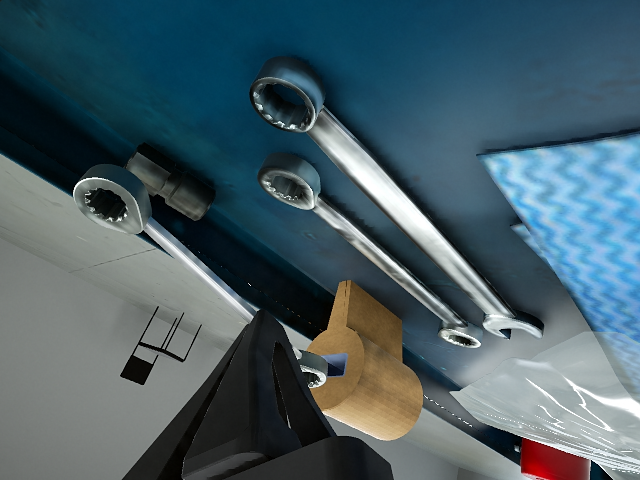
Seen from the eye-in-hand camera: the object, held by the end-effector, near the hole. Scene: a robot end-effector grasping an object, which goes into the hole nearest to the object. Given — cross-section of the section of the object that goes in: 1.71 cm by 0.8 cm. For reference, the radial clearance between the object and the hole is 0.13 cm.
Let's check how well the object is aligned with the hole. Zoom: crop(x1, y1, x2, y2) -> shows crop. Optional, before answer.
crop(270, 330, 400, 460)
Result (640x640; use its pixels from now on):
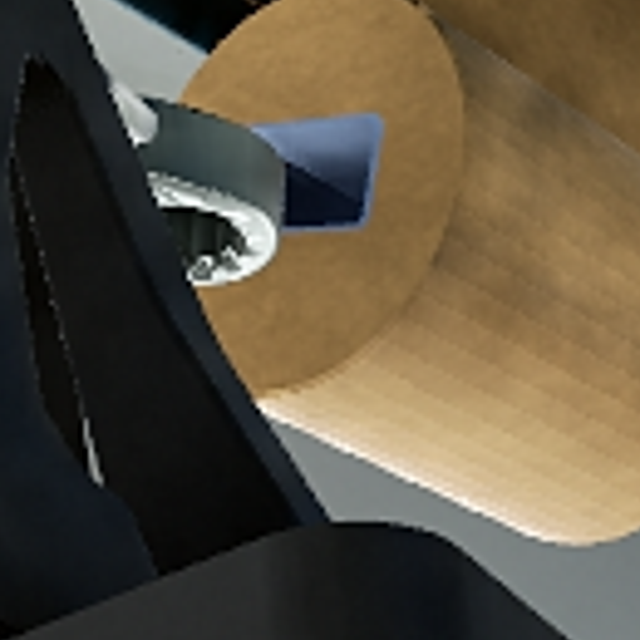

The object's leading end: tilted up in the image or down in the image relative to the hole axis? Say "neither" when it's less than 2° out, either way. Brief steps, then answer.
Leading end at x=239, y=243
10 mm back along its center line: x=178, y=191
If it were straight, that would be at x=167, y=206
The difference has a component of 18.4 px up in the image
At about 11.65 px/mm, that's 18.4 / 11.65 = 1.6 mm
Its back end leans asin(1.6 / 10) = 9° that way, so its leading end points down in the image
So: Down

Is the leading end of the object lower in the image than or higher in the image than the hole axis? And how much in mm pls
Lower, 8.0 mm

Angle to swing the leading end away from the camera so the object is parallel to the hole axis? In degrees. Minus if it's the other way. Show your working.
If it were straight, the object would be seen about 46° from end-on
It's seen about 44° from end-on
Its back end leans 46 - 44 = 2° toward the camera, so its leading end points away from the camera
So: -2

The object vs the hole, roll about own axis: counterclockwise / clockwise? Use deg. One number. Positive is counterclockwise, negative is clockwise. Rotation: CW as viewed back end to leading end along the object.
14

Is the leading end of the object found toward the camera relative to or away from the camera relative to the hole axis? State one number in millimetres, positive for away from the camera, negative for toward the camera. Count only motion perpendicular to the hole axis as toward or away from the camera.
-10.6

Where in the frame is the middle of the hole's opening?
x=292, y=175

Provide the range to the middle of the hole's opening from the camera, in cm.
21.4 cm

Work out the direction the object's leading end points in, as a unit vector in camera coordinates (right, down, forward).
[0.54, 0.65, 0.54]

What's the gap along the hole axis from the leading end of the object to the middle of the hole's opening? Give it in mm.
12.8 mm

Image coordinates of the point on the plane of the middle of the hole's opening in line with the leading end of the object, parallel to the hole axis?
x=324, y=289

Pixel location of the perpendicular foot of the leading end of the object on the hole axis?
x=210, y=128
